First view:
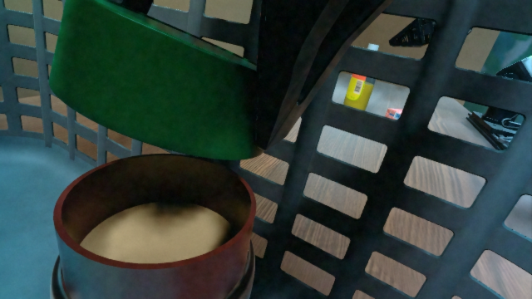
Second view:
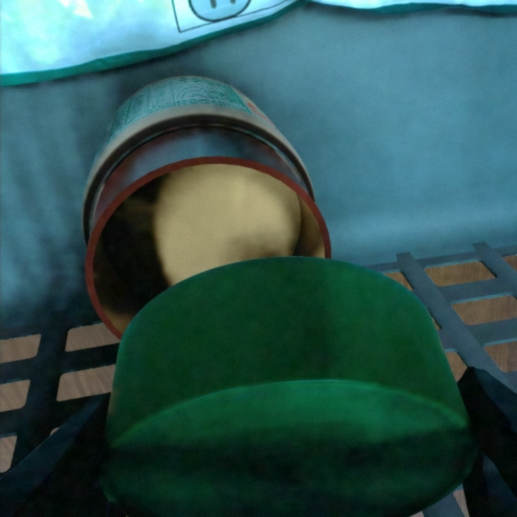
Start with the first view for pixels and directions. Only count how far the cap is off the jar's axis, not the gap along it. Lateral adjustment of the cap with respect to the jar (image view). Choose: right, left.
Left

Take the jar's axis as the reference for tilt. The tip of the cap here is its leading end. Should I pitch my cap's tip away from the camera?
Yes.

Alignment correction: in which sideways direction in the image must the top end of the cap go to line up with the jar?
Left

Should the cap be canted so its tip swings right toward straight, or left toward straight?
Right

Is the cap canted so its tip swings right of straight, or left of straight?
Left

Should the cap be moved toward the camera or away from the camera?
toward the camera
